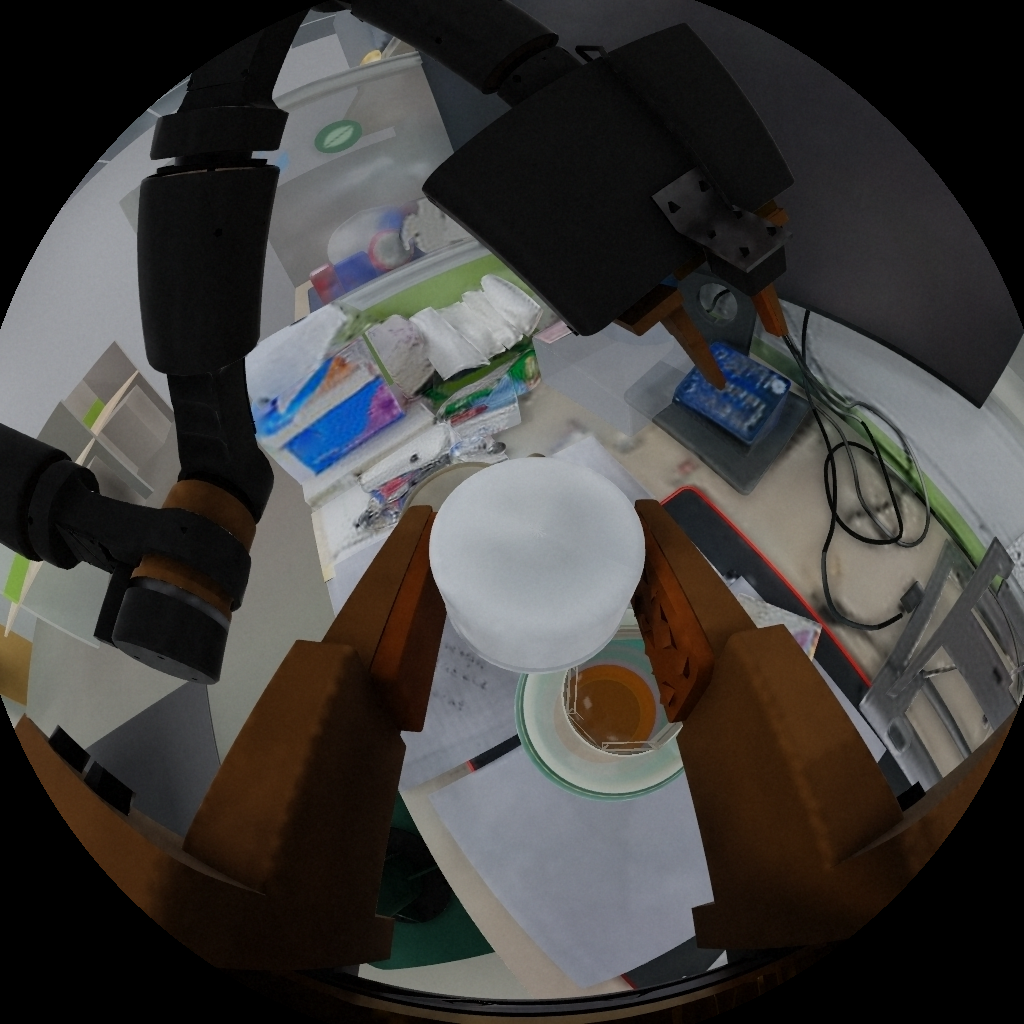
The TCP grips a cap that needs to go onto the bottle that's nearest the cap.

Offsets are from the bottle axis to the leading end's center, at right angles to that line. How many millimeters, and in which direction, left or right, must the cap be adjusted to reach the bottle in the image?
15.2 mm, right
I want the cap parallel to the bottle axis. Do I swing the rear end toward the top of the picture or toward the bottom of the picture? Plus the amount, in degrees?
4.5 degrees down
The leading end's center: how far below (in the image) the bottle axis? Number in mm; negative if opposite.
-16.9
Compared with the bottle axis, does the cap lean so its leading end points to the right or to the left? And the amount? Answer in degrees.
8.8 degrees left
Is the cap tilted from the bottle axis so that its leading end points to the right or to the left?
left
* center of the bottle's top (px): (632, 686)
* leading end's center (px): (536, 585)
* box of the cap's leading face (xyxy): [445, 512, 627, 675]
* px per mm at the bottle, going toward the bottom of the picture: 5.4
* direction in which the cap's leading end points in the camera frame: [0.05, 0.61, 0.79]
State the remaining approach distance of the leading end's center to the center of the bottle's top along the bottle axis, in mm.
Unclear from nearly end-on: about 6 to 17 mm. A look from the side would help.
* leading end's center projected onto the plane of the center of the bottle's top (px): (545, 606)
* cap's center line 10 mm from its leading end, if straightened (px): (526, 559)
